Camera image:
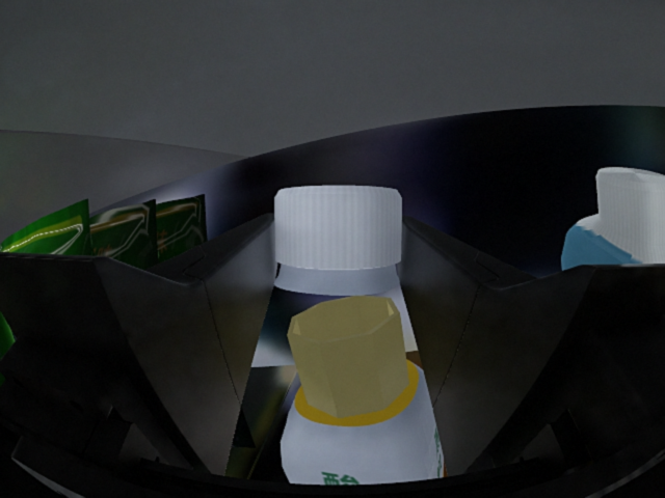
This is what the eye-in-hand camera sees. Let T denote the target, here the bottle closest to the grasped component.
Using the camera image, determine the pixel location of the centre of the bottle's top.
(342, 315)
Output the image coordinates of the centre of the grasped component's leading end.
(338, 280)
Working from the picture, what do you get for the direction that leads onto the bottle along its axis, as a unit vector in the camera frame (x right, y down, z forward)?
[0.20, 0.96, 0.17]
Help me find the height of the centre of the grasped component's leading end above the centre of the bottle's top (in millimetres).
6.7 mm
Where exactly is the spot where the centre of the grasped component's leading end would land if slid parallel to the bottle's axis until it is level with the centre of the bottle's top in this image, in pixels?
(342, 300)
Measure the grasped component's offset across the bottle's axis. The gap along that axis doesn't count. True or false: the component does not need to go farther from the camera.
True
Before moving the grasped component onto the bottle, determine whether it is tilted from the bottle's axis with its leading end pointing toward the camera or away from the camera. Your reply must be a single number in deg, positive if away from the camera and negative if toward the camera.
-4
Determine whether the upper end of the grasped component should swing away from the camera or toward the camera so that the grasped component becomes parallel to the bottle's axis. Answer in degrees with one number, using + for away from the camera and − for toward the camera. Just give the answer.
-4
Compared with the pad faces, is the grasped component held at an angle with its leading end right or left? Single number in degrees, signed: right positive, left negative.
1
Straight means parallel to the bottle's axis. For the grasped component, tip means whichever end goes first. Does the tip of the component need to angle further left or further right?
Further right
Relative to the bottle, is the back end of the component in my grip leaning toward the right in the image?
Yes
